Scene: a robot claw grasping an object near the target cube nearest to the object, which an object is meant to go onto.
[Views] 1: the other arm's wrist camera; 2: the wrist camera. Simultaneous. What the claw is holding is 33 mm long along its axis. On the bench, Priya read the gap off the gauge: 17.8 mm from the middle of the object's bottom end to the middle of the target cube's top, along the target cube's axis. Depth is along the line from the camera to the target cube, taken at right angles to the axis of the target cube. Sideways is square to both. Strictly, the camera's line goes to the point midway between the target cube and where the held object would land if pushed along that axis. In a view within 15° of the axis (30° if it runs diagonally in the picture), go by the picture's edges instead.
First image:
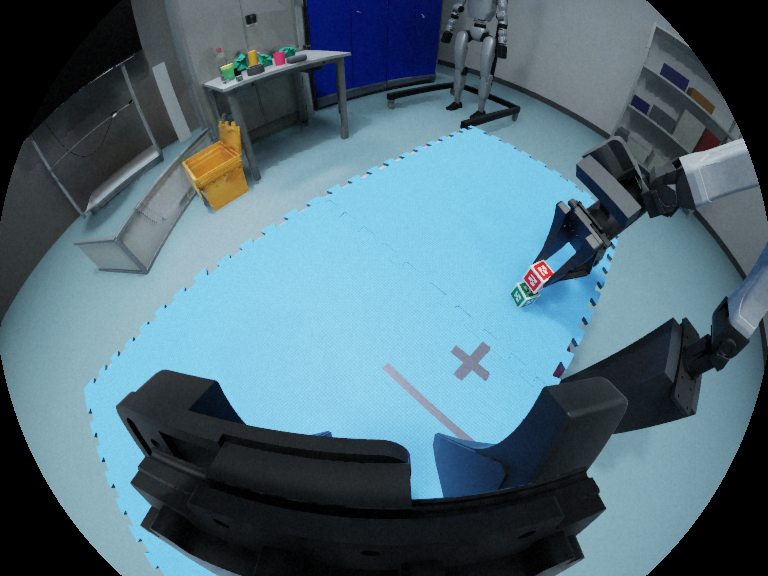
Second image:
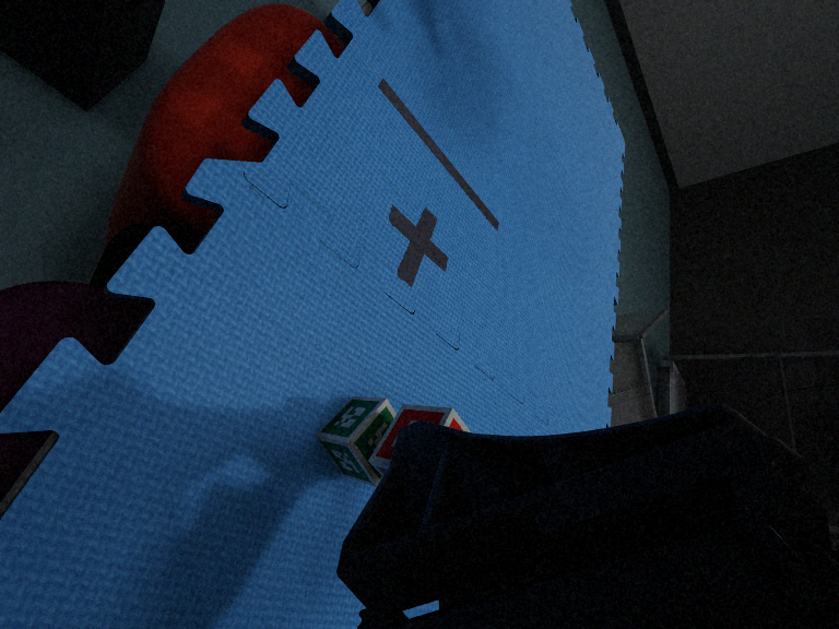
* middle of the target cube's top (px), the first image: (528, 288)
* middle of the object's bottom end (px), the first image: (534, 282)
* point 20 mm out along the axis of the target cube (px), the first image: (534, 282)
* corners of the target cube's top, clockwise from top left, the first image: (516, 283), (531, 278), (540, 294), (526, 300)
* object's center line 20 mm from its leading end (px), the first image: (539, 275)
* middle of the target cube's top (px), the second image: (383, 441)
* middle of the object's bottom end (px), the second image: (404, 450)
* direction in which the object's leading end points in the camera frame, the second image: [-0.72, 0.11, 0.68]
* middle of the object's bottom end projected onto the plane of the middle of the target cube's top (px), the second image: (381, 446)
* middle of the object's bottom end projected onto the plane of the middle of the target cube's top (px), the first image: (529, 288)

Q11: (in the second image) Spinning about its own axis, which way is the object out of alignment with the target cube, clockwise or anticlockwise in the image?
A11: It's out anticlockwise.

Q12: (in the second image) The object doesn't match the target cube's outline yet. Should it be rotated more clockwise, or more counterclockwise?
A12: It should be rotated more clockwise.

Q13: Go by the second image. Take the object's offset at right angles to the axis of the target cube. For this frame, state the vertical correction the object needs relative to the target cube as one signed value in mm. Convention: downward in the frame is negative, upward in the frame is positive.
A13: +2.2 mm

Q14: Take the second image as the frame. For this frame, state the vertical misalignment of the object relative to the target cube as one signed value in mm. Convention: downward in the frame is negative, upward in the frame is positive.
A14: -2.2 mm
